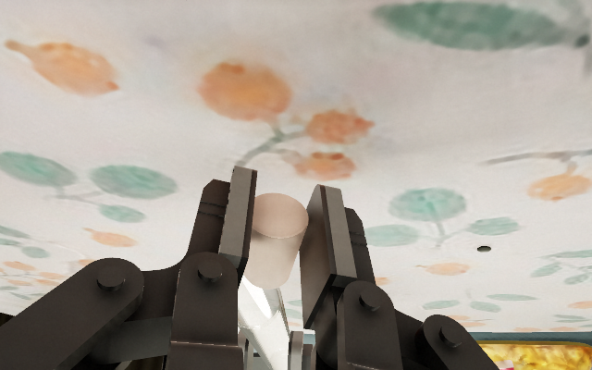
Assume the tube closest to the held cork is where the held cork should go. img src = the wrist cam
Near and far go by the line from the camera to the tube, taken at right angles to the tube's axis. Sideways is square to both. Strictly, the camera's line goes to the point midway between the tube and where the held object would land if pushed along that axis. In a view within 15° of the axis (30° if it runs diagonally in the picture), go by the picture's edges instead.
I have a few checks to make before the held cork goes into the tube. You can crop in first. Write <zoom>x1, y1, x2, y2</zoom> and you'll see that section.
<zoom>160, 180, 350, 370</zoom>
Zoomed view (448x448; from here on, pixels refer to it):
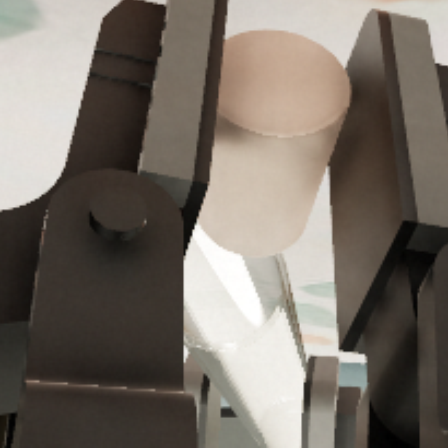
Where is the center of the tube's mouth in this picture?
(222, 281)
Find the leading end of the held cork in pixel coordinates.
(251, 212)
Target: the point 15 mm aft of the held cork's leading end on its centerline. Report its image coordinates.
(264, 142)
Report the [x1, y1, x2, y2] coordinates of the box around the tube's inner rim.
[163, 224, 280, 341]
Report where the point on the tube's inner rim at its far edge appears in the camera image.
(203, 227)
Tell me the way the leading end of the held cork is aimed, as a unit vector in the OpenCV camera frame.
[-0.16, 0.74, 0.65]
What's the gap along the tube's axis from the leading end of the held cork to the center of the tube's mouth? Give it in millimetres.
Hard to tell when looking along the axis: probably 5 to 22 mm. A look from the side would help.
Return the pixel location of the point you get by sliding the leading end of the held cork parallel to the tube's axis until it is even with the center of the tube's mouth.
(256, 231)
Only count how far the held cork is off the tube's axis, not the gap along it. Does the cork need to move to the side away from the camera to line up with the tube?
No
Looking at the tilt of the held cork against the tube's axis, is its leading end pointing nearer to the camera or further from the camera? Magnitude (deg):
17° nearer
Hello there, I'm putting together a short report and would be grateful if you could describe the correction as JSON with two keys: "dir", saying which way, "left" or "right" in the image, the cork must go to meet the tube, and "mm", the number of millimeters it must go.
{"dir": "left", "mm": 7.3}
